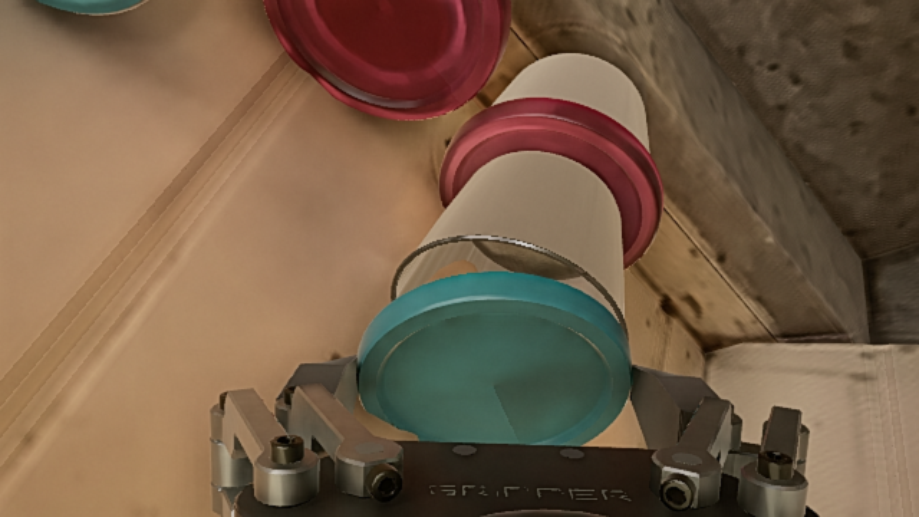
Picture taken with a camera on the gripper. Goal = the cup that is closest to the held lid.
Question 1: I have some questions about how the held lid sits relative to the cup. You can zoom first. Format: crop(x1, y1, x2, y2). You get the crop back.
crop(240, 37, 720, 517)
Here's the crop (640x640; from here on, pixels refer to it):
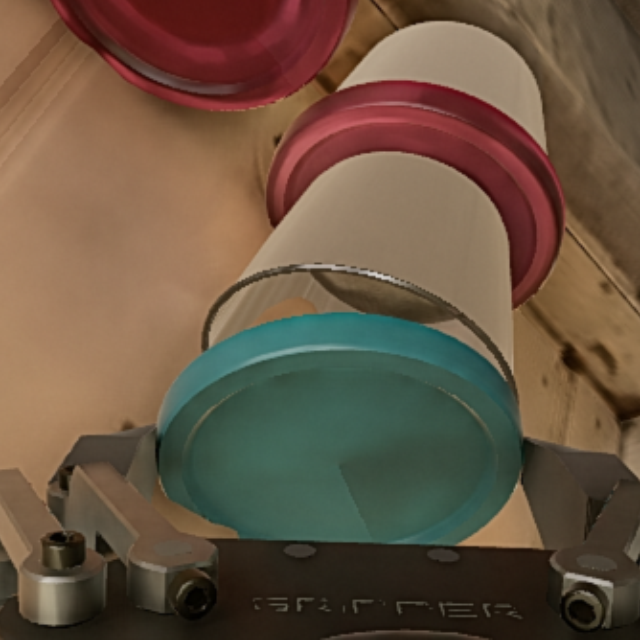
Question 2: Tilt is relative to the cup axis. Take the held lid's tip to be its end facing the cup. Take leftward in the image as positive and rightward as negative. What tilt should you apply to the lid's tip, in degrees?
-15°
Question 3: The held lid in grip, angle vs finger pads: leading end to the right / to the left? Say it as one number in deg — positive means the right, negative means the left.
0
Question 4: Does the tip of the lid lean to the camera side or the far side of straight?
It leans to the far side, by 6°.
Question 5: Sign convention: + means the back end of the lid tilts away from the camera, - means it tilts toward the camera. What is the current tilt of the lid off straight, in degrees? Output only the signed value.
-6
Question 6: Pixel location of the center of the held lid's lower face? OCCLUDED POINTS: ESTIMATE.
(337, 442)
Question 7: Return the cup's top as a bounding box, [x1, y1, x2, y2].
[200, 266, 517, 484]
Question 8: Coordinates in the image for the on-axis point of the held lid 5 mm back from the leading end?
(338, 459)
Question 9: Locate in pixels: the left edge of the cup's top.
(199, 336)
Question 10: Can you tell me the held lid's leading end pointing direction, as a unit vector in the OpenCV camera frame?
[0.01, -0.68, 0.73]
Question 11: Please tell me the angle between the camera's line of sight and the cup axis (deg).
52
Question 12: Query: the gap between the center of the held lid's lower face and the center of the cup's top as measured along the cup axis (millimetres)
16.0
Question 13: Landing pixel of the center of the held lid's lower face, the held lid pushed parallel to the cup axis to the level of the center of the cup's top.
(355, 388)
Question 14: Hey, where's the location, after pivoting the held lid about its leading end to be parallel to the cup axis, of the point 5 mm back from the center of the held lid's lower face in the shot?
(332, 459)
